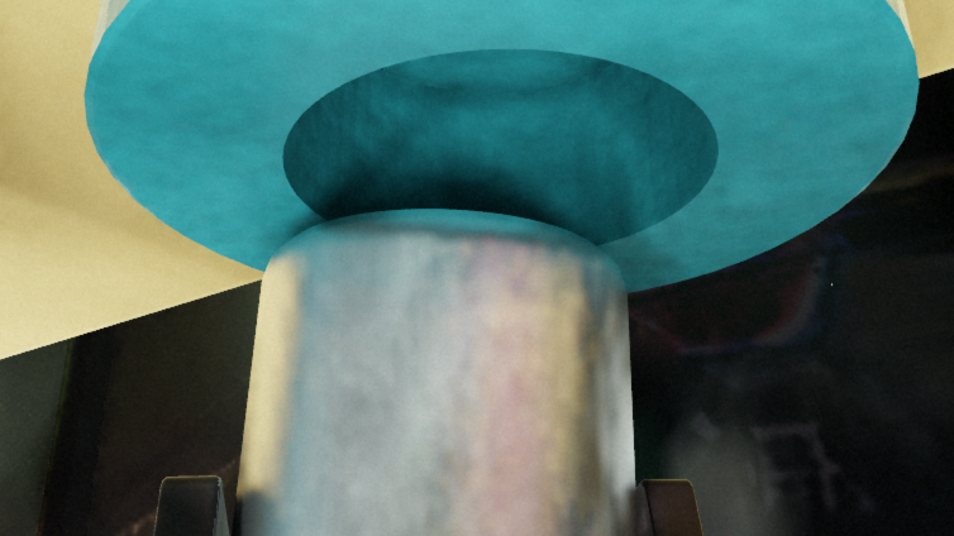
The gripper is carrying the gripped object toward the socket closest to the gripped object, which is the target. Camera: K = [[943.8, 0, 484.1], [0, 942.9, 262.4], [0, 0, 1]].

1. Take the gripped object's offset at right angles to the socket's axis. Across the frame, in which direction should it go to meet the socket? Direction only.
right

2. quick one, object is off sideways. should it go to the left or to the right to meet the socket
to the right

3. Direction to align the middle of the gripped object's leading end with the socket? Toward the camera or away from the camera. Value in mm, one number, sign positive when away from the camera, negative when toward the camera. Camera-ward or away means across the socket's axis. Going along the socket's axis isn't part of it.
-22.9

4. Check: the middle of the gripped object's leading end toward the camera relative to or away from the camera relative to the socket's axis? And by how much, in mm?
22.9 mm away

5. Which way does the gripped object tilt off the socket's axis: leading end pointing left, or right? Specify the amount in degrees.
2 deg right

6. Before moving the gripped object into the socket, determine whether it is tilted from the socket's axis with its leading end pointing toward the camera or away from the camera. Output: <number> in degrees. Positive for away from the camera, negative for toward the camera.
-5

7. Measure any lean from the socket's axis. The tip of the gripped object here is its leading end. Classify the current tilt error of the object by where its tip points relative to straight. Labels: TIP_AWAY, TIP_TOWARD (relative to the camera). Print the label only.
TIP_TOWARD
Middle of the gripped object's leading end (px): [447, 261]
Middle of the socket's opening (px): [500, 175]
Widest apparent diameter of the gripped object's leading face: 329 px
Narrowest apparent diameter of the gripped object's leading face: 102 px
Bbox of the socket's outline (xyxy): [283, 49, 717, 258]
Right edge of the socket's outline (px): [712, 173]
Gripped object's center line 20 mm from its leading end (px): [442, 393]
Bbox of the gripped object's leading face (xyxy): [281, 201, 611, 304]
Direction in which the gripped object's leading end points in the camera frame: [0.02, -0.95, 0.31]
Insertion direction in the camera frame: [-0.01, -0.92, 0.39]
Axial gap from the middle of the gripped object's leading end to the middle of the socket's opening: 2.2 mm
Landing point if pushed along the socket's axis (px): [447, 247]
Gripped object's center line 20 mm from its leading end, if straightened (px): [446, 391]
